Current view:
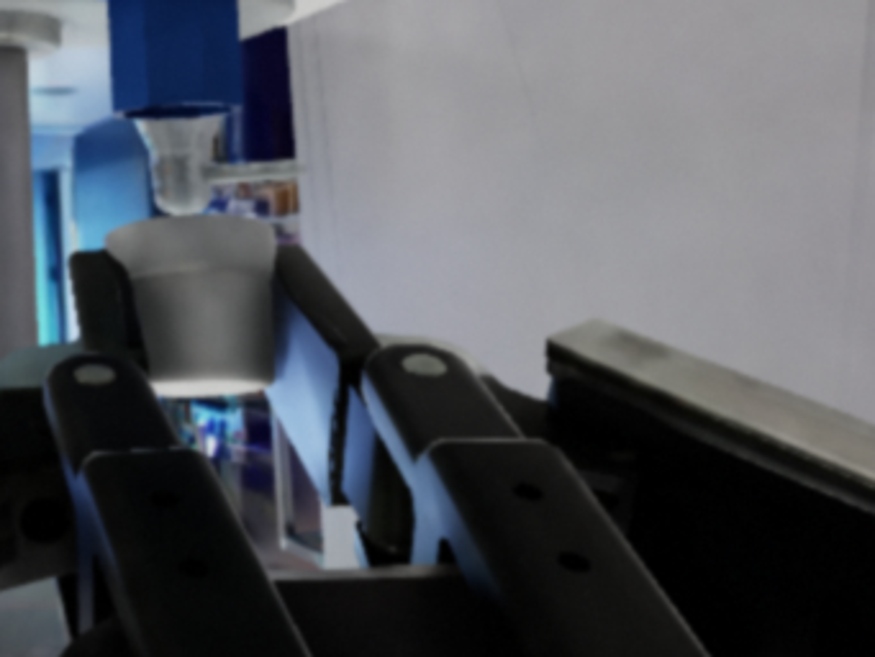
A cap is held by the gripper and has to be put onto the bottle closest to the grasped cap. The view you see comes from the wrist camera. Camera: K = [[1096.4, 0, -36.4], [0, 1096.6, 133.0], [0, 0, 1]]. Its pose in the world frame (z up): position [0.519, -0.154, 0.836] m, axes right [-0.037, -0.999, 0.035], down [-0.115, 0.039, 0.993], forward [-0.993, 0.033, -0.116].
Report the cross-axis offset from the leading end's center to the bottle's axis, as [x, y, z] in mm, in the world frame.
[5.1, 1.2, 0.0]
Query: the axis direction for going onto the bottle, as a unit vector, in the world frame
[0.00, 0.00, -1.00]
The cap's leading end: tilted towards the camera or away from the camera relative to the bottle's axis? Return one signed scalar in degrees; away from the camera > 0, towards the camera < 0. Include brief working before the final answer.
If it were straight, the cap would be seen about 89° from end-on
It's seen about 76° from end-on
Its back end leans 89 - 76 = 13° towards the camera, so its leading end points away from the camera
Answer: +13
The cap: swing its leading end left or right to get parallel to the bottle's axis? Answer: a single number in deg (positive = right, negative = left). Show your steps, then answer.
Leading end at (187,234)
20 mm back along its center line: (197,368)
If it were straight, that would be at (195,368)
The difference has a component of 2.5 px right
At about 6.9 px/mm, that's 2.5 / 6.9 = 0.4 mm
Its back end leans asin(0.4 / 20) = 1° that way, so its leading end points left
Answer: +1
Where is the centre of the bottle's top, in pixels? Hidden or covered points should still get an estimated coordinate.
(177,112)
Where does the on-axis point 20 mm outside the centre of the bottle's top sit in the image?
(185,247)
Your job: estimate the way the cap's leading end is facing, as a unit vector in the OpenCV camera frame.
[-0.01, -0.94, 0.33]
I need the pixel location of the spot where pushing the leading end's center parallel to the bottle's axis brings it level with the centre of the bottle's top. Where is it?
(180,117)
